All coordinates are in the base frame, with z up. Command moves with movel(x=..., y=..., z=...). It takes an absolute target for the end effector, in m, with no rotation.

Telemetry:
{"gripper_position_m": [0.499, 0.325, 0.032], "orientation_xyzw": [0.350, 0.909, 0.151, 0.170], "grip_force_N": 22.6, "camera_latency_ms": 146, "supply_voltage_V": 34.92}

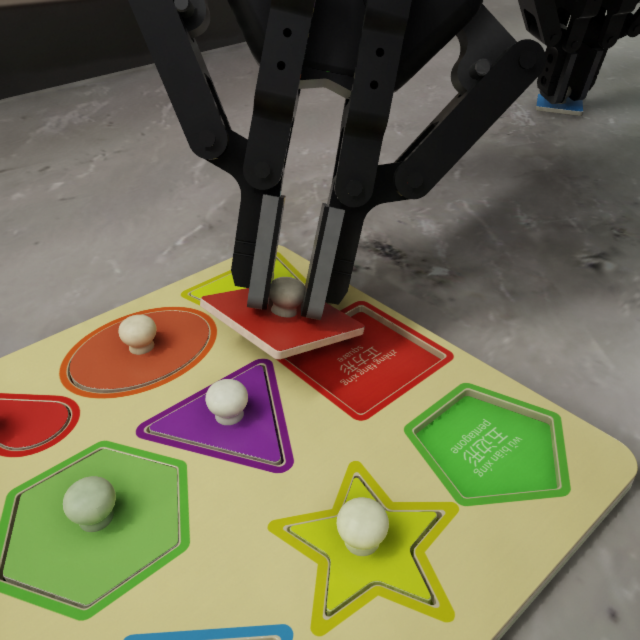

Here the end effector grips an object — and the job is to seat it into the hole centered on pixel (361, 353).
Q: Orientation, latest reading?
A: [0.350, 0.909, 0.151, 0.170]

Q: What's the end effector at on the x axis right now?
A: 0.499
